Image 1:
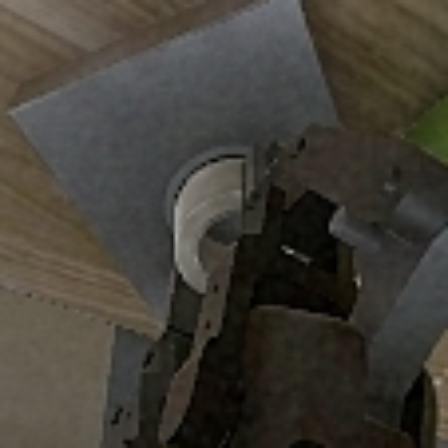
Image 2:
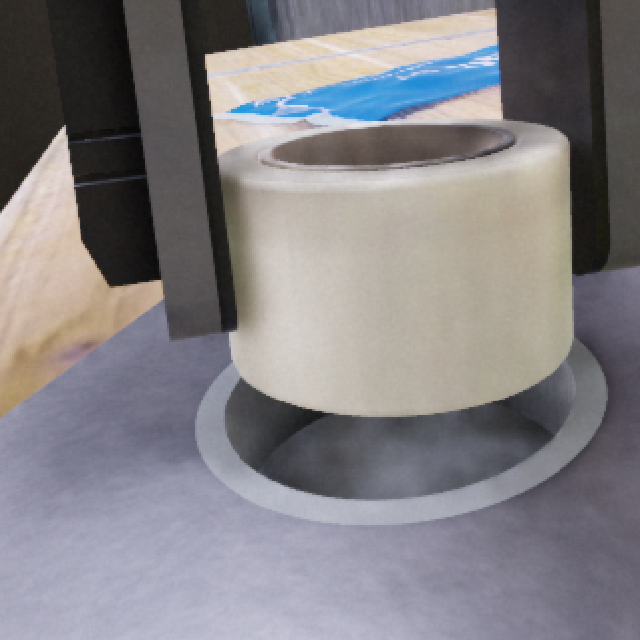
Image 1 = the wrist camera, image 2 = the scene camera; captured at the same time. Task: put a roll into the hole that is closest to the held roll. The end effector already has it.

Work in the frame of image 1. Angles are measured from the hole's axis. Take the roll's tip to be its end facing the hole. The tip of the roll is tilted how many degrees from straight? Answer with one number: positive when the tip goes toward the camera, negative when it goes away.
-5°

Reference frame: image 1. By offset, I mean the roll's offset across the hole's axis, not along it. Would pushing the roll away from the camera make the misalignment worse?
No

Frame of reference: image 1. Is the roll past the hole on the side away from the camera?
No

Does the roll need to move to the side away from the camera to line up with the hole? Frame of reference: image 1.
Yes
